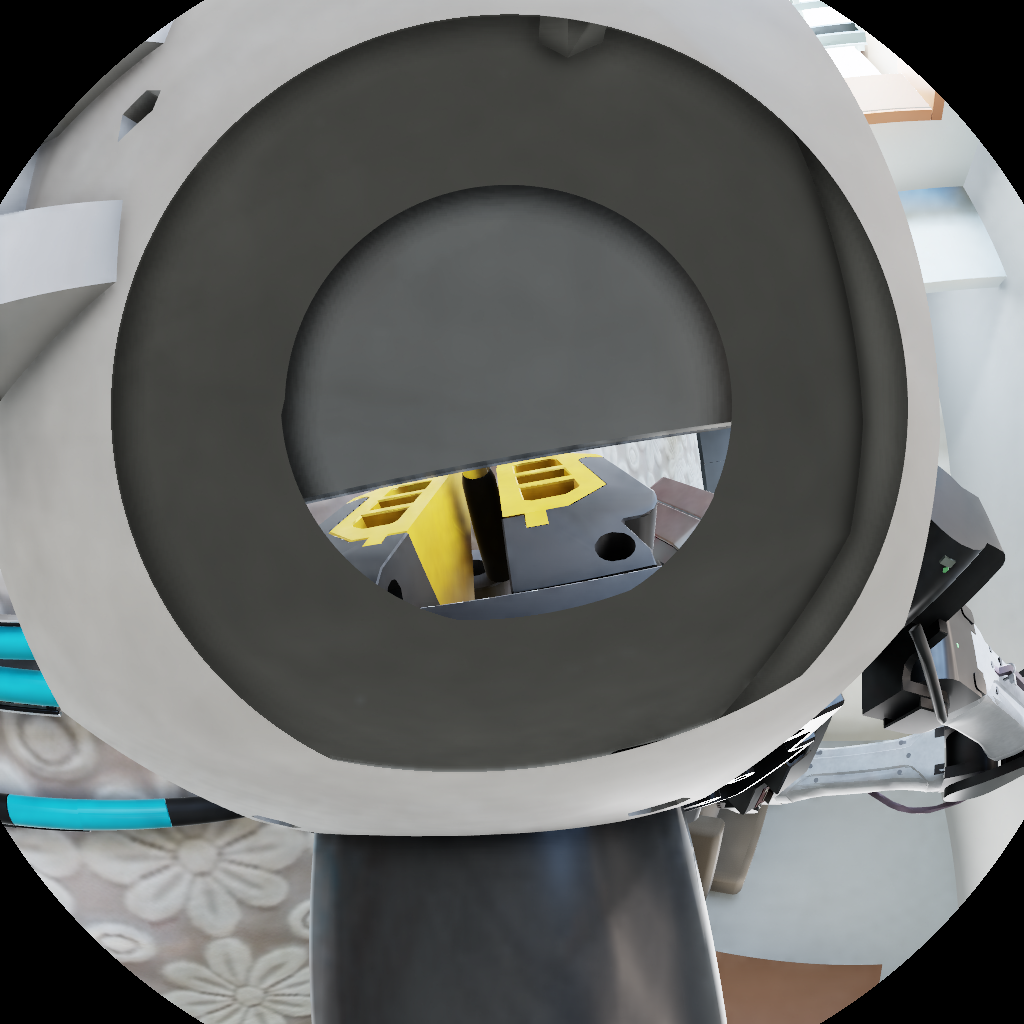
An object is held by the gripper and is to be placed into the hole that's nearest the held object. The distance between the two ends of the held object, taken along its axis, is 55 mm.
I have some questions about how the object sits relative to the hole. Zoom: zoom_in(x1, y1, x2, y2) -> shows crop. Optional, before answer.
zoom_in(370, 420, 580, 630)
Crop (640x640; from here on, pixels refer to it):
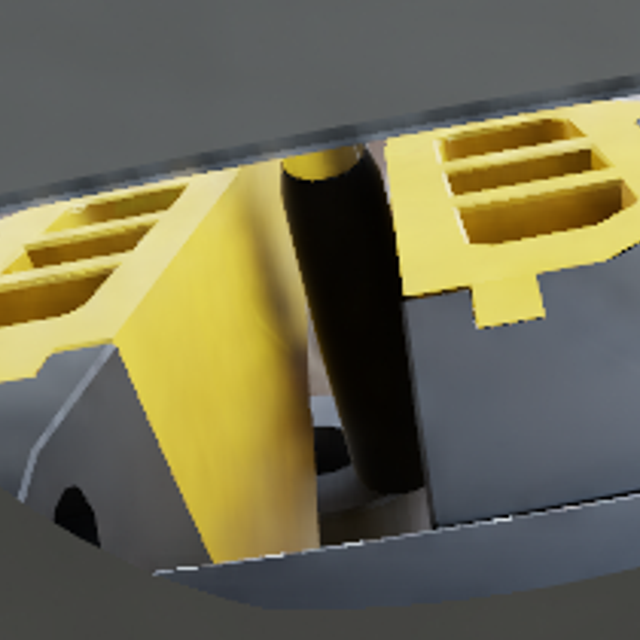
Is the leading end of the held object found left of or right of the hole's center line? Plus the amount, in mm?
Right, 9.5 mm
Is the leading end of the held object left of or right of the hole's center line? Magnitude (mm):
Right, 9.5 mm
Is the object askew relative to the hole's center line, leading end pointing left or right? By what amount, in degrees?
Right, 7°
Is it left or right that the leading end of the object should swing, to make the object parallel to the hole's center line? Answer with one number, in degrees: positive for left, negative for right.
7
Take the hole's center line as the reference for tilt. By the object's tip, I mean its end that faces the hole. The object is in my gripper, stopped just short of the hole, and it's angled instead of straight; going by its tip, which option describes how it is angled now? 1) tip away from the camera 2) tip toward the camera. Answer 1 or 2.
1
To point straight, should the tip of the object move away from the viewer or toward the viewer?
toward
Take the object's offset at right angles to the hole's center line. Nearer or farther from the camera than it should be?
nearer
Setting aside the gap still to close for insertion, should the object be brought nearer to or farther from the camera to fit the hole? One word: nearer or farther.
farther
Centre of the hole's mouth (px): (312, 450)
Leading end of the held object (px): (399, 457)
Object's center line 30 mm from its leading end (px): (343, 240)
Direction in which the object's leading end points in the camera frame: [0.15, 0.76, 0.63]
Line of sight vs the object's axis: 44°
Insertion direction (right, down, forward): [0.06, 0.93, 0.37]
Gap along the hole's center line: 2.2 mm
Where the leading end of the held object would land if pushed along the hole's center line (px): (400, 475)
